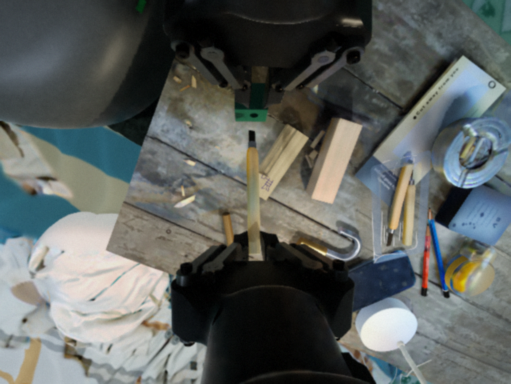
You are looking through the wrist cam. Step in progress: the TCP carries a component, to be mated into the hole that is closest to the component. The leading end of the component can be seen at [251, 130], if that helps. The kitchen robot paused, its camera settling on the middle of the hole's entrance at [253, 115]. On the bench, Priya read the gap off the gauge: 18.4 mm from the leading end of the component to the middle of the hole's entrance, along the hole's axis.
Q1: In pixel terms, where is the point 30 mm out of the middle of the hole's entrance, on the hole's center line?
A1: [254, 141]
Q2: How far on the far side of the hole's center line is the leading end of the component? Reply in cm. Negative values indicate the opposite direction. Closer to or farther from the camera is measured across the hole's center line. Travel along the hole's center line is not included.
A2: -0.24
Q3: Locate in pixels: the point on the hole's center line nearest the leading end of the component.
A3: [254, 131]
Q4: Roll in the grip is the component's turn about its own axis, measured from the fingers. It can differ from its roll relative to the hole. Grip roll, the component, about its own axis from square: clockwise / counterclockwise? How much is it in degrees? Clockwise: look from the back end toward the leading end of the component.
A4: Unclear from this view: probably between 72° clockwise and 15° clockwise. A closer look or another angle would help.
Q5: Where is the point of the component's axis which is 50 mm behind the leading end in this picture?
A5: [252, 176]
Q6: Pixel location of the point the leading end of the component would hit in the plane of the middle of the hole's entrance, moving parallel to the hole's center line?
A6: [251, 114]
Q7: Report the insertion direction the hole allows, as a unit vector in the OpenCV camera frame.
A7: [-0.01, -0.98, 0.19]
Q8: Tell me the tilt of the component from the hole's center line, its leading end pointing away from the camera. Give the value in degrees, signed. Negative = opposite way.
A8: 0
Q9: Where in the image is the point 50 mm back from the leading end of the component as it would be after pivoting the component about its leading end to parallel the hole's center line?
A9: [252, 176]
